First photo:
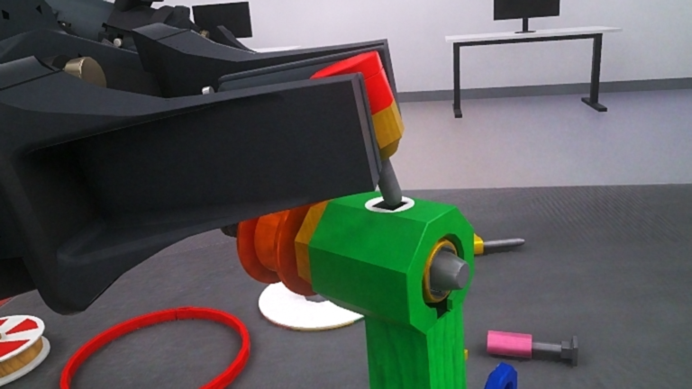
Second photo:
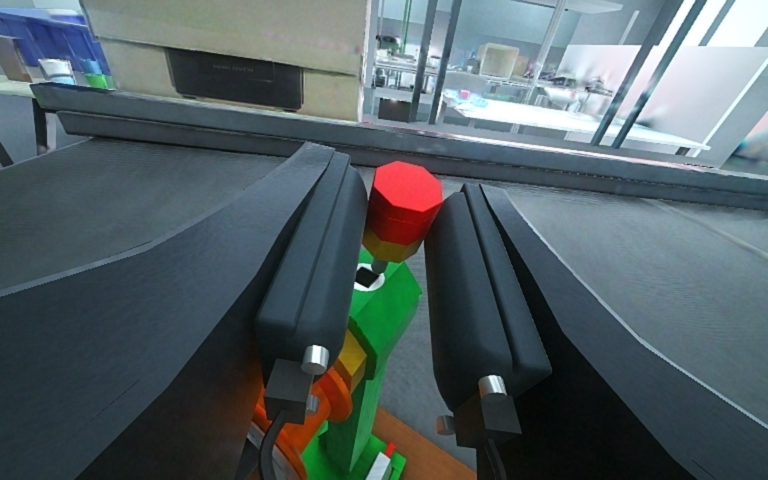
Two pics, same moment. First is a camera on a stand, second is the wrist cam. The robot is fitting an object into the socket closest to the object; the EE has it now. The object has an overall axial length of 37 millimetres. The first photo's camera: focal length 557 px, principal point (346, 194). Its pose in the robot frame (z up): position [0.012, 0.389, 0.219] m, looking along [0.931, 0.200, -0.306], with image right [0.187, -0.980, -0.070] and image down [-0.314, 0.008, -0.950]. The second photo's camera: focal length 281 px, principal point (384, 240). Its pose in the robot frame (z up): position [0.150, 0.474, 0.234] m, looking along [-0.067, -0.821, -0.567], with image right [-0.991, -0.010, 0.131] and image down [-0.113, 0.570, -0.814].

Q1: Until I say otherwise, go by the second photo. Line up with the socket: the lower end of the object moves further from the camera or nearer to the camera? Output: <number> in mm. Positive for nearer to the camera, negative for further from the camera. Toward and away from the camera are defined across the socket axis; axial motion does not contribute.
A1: 2
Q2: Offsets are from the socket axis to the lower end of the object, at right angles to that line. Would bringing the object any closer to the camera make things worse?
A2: No
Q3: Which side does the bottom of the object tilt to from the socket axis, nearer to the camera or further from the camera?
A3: further
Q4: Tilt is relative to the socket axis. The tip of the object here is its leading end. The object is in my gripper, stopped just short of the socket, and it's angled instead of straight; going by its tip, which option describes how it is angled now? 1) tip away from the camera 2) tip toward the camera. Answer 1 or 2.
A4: 1
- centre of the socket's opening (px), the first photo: (389, 203)
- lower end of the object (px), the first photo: (395, 203)
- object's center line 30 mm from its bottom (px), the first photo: (353, 92)
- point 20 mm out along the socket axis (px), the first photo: (385, 128)
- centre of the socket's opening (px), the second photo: (364, 276)
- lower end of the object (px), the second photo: (377, 270)
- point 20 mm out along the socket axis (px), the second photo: (371, 224)
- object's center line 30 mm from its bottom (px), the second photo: (401, 205)
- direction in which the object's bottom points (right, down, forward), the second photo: [-0.21, 0.61, 0.76]
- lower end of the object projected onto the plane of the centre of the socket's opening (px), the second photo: (376, 273)
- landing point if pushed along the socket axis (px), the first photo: (395, 208)
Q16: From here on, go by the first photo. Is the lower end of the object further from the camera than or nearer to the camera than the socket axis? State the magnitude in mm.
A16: nearer, 4 mm
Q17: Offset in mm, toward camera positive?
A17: 4 mm
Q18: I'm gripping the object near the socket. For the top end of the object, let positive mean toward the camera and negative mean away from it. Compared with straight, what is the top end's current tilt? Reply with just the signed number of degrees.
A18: 3
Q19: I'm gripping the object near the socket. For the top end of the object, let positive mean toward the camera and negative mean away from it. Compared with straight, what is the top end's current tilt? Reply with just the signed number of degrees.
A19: 3
